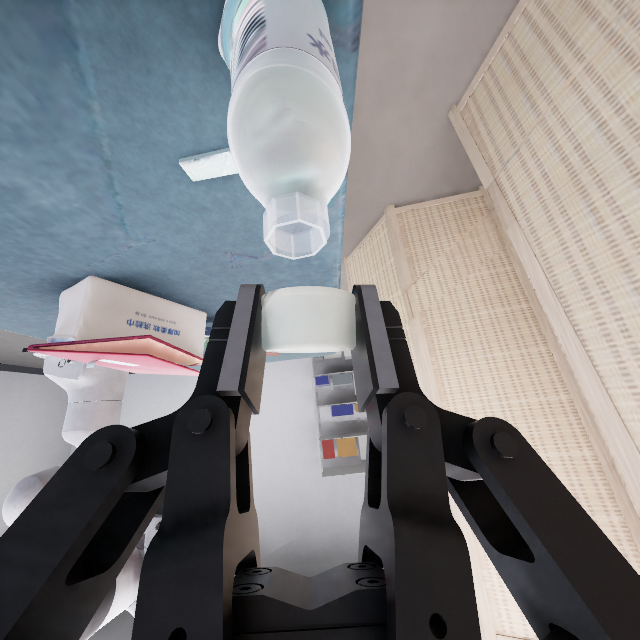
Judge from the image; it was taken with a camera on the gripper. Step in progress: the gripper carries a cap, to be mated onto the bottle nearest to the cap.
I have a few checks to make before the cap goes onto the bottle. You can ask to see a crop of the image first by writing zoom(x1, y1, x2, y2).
zoom(150, 100, 410, 360)
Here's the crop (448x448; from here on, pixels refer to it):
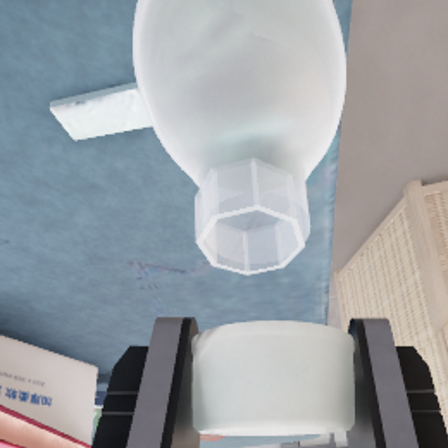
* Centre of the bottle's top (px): [252, 243]
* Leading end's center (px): [273, 345]
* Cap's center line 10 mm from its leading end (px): [274, 395]
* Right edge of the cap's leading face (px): [352, 344]
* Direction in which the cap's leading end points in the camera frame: [-0.02, -0.98, 0.18]
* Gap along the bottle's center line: 31 mm
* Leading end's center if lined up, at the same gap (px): [261, 363]
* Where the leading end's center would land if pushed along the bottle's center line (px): [261, 217]
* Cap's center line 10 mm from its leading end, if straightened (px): [277, 393]
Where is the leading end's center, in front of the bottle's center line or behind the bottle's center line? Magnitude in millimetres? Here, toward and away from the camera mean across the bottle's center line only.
9 mm in front
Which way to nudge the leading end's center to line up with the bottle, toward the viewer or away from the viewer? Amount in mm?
9 mm away
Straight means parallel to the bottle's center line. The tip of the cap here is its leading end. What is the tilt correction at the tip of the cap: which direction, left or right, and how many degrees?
Left, 4°
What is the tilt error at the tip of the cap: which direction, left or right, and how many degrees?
Right, 4°
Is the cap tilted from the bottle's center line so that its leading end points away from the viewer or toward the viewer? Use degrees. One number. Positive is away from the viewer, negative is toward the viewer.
-9
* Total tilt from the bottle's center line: 10°
